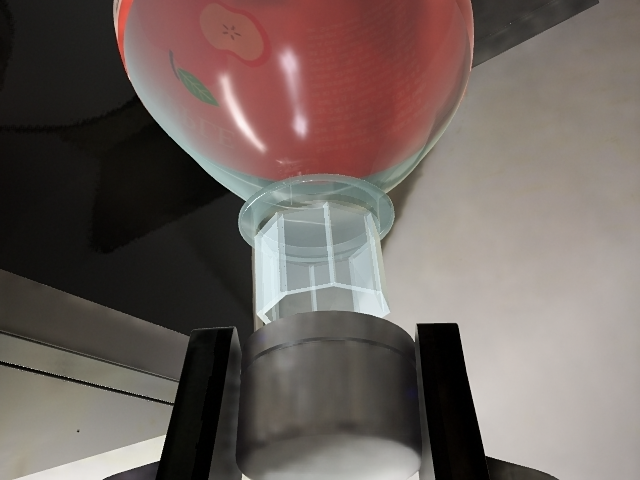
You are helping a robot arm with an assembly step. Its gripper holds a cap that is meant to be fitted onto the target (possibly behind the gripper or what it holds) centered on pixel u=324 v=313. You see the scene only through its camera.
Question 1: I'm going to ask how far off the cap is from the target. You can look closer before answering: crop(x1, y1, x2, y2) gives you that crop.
crop(150, 140, 490, 480)
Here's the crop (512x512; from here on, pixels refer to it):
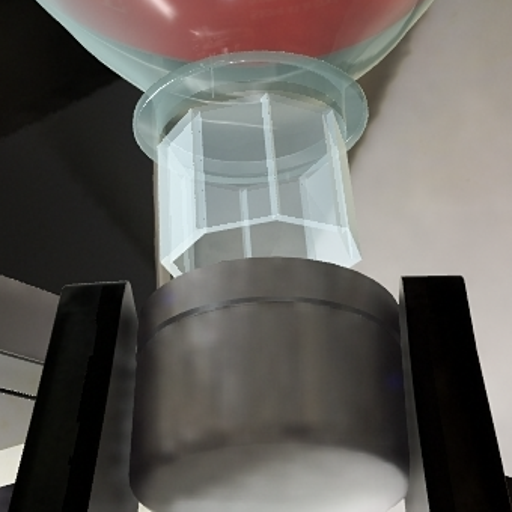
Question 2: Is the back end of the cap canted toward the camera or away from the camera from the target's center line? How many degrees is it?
Toward, 8.6°
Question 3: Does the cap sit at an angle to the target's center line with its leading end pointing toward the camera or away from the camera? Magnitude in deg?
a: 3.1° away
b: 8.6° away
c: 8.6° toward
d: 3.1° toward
b
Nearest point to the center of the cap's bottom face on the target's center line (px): (268, 333)
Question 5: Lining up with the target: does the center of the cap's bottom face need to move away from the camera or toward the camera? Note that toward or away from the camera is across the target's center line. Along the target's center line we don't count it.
Away
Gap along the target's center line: 10 mm
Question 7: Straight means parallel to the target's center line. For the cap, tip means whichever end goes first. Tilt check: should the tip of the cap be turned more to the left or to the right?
left
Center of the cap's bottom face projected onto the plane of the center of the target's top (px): (263, 250)
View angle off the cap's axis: 61.6°
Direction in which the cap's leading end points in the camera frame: [-0.01, -0.78, 0.63]
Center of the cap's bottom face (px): (269, 324)
